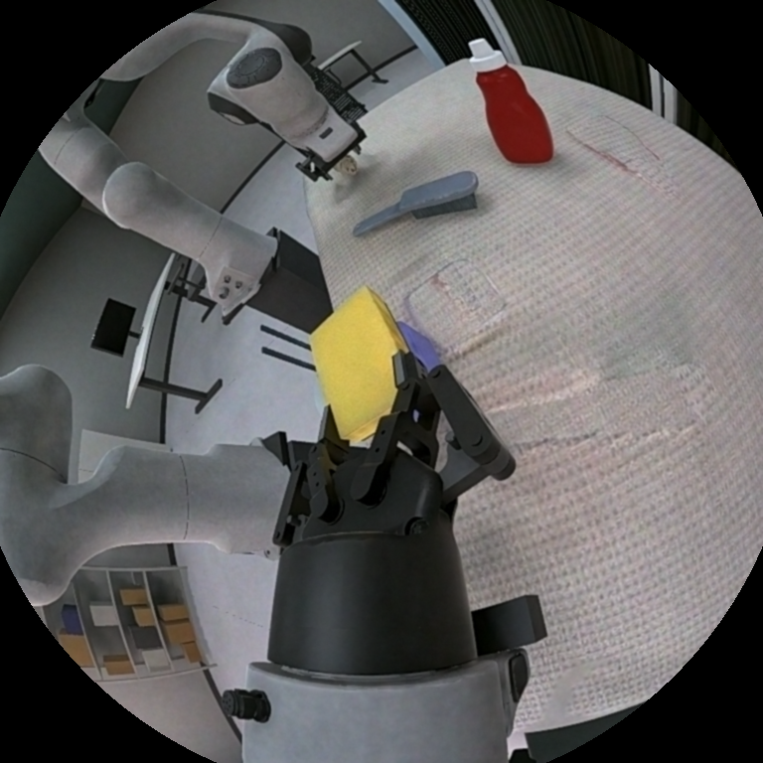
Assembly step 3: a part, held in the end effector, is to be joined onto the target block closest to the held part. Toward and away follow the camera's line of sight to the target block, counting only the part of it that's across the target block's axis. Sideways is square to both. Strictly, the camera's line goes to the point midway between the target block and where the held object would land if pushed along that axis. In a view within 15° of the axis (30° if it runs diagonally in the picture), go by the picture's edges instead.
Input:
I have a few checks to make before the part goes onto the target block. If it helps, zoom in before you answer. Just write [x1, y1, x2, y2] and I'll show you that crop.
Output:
[290, 240, 490, 440]
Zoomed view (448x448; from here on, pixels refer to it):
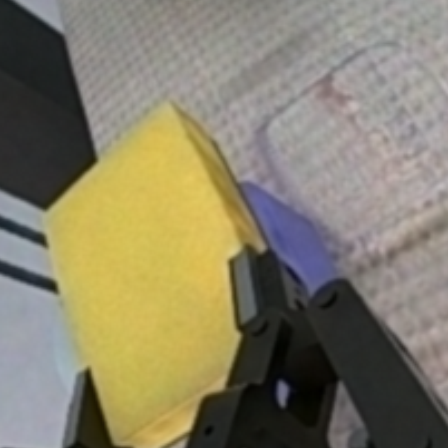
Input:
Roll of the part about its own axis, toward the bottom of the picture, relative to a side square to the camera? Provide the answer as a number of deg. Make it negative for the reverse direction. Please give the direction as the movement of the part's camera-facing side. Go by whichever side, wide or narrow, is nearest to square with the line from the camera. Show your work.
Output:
Across its leading end, its midline runs from (123, 336) to (264, 231)
Square to the camera, that would run from (150, 372) to (229, 201)
So it's rolled about 36° toward the bottom of the picture
Answer: 36
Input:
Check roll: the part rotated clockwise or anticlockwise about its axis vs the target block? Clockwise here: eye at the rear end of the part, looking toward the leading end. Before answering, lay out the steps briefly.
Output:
Across its leading end, its midline runs from (123, 336) to (264, 231)
Matched to the target block, that would run from (122, 332) to (265, 235)
So it's rolled about 3° anticlockwise
Answer: anticlockwise
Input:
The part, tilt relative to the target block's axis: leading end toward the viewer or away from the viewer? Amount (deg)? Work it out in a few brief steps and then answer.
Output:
If it were straight, the part would be seen about 40° from end-on
It's seen about 41° from end-on
Its rear end leans 41 - 40 = 1° away from the viewer, so its leading end points toward the viewer
Answer: 1° toward
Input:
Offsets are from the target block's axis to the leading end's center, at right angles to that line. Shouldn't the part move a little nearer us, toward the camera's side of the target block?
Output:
No
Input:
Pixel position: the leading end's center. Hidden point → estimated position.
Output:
(189, 286)
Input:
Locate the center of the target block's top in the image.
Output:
(201, 292)
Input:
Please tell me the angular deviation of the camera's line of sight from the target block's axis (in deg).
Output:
39
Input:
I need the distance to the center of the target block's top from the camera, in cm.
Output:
24.3 cm
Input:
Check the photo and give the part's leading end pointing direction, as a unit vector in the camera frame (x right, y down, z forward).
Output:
[0.58, 0.24, 0.78]
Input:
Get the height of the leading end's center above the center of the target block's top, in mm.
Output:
14.8
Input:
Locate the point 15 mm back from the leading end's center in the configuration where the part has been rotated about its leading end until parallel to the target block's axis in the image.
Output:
(164, 274)
